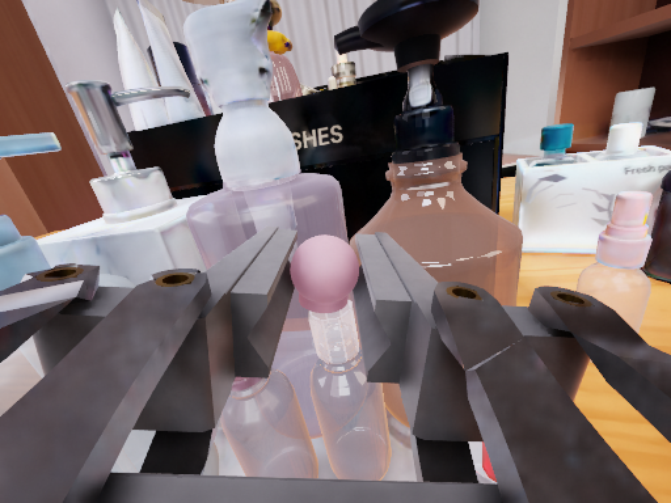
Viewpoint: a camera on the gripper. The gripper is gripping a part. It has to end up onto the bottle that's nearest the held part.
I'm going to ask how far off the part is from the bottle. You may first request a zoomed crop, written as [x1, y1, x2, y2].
[250, 190, 390, 330]
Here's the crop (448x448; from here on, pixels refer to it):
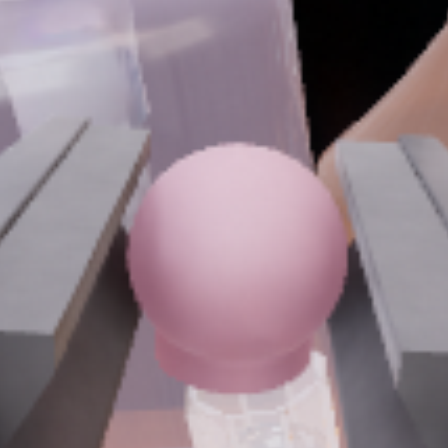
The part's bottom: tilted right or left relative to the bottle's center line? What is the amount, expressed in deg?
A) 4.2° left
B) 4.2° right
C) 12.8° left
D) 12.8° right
C
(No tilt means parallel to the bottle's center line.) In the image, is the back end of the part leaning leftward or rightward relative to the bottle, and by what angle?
Rightward, 12.8°
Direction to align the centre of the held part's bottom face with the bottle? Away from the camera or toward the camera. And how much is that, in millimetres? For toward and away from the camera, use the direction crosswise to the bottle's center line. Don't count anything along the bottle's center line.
0 mm
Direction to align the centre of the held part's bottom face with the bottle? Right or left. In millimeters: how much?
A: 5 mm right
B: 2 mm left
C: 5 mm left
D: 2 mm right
D
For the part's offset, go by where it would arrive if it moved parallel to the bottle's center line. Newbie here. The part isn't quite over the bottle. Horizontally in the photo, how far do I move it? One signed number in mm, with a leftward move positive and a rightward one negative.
-2 mm
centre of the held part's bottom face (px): (233, 348)
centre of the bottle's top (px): (255, 375)
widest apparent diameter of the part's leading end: 158 px
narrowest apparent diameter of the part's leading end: 89 px
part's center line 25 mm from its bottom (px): (243, 157)
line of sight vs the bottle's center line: 56.9°
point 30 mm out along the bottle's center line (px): (209, 149)
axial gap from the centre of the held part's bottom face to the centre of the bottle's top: 4 mm
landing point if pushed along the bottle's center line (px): (239, 377)
